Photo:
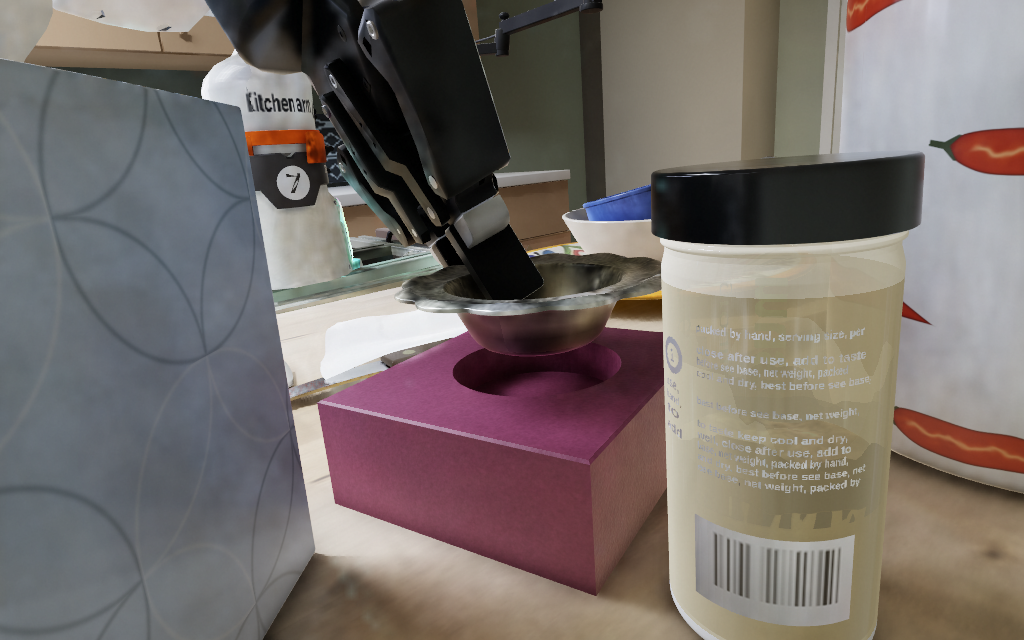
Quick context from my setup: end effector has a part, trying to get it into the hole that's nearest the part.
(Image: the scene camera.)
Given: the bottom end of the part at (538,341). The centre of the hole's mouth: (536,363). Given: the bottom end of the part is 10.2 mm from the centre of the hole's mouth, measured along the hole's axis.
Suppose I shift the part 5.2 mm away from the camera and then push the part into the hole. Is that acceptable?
Yes. It's already straight, so go ahead.

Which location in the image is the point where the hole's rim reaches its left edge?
(452,369)

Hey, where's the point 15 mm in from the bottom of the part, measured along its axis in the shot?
(535,299)

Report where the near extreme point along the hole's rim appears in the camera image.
(538,396)

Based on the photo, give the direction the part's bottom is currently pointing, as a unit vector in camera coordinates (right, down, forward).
[0.08, 0.96, 0.25]

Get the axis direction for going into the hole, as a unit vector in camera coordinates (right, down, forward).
[0.08, 0.96, 0.27]

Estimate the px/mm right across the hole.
2.7

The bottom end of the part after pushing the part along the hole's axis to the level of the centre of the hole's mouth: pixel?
(540,368)

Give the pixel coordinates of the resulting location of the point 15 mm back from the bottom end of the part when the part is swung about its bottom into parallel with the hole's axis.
(535,299)
